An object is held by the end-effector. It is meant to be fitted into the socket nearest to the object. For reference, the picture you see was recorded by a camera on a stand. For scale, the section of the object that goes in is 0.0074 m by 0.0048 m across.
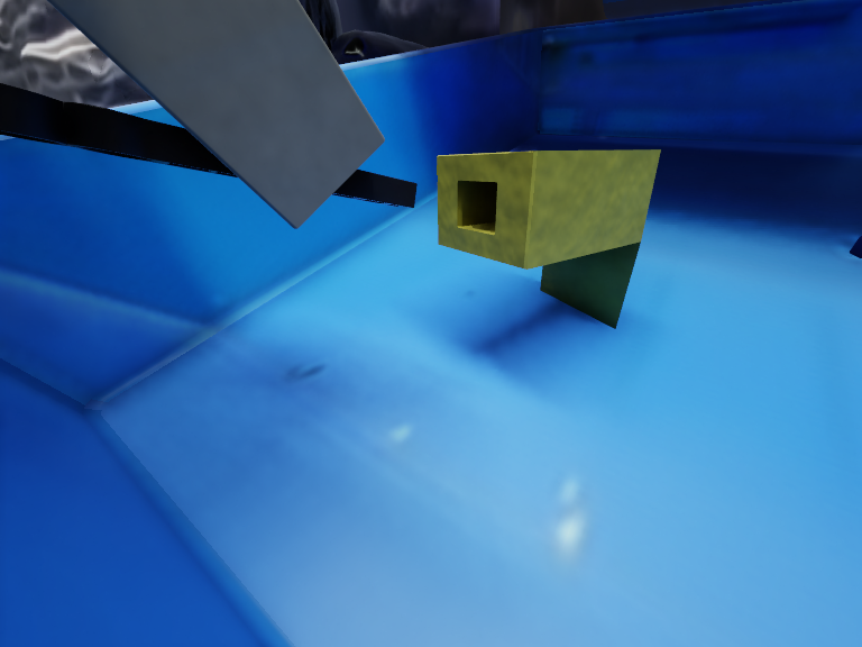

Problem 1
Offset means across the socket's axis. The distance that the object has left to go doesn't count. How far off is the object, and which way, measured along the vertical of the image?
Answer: 3.6 mm toward the top
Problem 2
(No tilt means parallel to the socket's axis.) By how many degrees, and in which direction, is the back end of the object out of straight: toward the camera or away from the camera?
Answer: 2°, toward the camera
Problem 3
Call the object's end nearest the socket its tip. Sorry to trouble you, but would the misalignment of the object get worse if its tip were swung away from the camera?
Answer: Yes
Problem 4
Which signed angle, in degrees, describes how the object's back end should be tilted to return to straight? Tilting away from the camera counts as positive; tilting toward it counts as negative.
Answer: +2°
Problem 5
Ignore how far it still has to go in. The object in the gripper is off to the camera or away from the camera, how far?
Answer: Away from the camera, 6.4 mm.
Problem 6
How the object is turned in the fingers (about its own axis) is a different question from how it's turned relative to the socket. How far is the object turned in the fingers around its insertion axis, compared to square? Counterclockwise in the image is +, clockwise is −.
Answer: 10°
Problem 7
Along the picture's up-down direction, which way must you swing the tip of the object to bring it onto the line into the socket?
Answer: Upward
